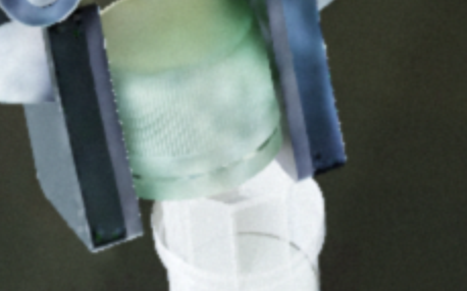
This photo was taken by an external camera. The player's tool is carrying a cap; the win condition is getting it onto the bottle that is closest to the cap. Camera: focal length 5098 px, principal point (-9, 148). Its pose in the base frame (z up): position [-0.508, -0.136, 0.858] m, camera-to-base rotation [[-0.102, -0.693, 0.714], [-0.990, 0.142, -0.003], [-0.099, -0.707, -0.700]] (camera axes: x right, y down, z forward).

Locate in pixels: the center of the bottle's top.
(232, 158)
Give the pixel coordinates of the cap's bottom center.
(193, 151)
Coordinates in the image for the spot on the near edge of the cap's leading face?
(195, 200)
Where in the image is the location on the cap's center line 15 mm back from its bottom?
(173, 59)
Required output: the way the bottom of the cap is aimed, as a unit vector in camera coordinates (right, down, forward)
[0.20, 0.83, 0.51]
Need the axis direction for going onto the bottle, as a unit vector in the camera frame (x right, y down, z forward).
[0.10, 0.71, 0.70]
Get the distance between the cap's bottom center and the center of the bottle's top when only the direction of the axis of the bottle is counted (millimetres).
5.6
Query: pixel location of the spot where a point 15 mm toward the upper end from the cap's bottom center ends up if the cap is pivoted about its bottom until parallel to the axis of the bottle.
(185, 73)
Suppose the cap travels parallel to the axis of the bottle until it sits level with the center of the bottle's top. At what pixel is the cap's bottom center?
(196, 179)
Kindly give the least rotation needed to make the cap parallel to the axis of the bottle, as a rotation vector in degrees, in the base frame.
[5, -13, 0]
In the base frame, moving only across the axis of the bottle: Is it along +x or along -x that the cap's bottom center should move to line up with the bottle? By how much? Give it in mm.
3.0 mm +x
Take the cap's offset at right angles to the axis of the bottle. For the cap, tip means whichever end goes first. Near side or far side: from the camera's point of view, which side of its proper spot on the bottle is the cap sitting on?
Near side
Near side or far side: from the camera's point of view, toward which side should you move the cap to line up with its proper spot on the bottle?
Far side
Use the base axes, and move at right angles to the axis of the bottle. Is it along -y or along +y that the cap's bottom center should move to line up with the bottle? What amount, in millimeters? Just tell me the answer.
5.5 mm -y
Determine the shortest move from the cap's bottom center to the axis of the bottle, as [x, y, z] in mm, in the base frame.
[3.0, -5.5, 0.0]
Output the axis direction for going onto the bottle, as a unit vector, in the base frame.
[0.00, 0.00, -1.00]
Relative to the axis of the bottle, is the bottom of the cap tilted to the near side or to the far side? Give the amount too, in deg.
13.1° to the near side
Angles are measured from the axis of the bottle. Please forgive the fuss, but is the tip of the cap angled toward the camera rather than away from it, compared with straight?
Yes
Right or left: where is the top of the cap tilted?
left
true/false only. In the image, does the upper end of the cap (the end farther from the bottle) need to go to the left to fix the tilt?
false
